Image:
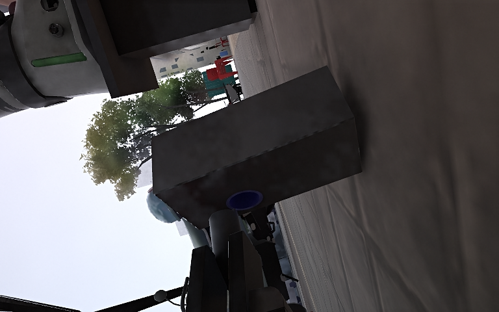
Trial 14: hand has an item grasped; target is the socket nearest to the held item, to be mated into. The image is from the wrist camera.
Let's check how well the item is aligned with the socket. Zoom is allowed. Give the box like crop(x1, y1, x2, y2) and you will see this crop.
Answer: crop(150, 150, 300, 300)
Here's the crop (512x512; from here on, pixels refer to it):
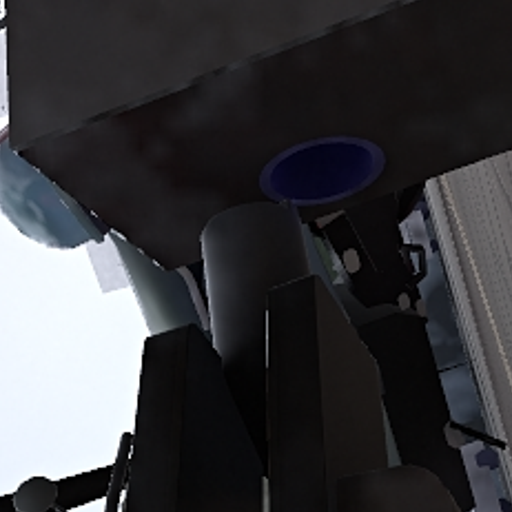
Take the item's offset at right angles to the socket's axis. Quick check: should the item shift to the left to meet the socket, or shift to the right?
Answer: It should shift to the right.
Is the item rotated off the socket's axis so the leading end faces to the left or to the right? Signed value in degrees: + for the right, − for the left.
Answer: 1
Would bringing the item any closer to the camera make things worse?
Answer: Yes
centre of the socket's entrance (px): (322, 172)
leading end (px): (250, 218)
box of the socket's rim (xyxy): [269, 142, 374, 199]
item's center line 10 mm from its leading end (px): (260, 280)
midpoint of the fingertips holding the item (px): (265, 359)
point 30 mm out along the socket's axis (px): (363, 359)
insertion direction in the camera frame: [-0.20, -0.78, 0.60]
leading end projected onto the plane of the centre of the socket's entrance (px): (243, 174)
